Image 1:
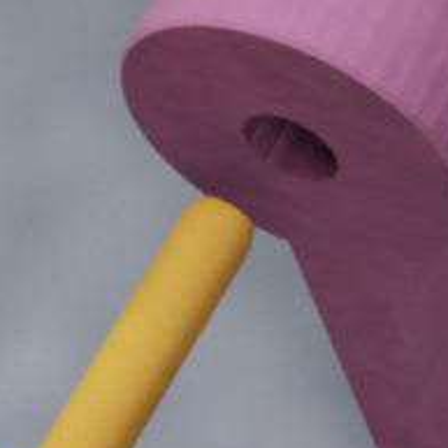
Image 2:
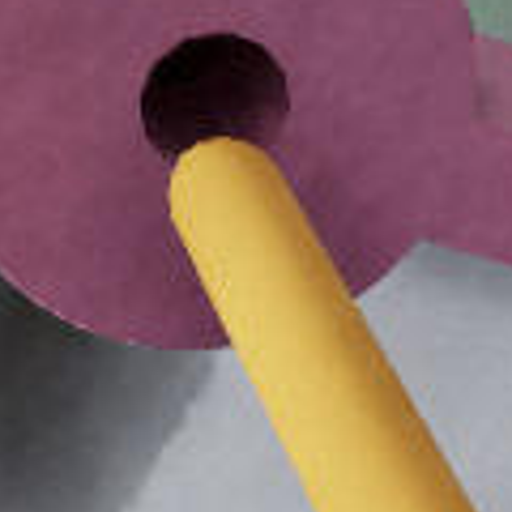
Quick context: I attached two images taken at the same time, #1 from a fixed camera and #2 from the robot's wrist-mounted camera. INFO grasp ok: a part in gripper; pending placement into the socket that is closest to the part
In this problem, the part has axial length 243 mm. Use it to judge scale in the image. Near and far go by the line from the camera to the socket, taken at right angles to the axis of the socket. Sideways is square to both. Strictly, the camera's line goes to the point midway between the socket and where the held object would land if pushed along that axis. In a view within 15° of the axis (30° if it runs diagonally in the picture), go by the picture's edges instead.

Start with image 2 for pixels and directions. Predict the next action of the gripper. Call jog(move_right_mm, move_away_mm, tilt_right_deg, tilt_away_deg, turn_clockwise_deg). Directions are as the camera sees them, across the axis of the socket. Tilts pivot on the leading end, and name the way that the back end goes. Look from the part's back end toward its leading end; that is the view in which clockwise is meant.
jog(2.0, -0.4, 0, -10, 0)
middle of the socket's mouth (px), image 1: [290, 148]
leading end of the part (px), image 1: [227, 213]
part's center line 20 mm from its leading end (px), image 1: [107, 412]
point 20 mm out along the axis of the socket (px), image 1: [188, 336]
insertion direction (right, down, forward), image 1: [0.42, -0.76, 0.49]
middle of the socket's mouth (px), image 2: [215, 104]
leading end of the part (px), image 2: [216, 177]
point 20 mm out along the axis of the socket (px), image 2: [288, 234]
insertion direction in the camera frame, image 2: [-0.32, -0.43, 0.85]
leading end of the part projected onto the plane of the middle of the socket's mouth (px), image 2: [188, 125]
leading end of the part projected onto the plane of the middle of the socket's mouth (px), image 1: [269, 136]
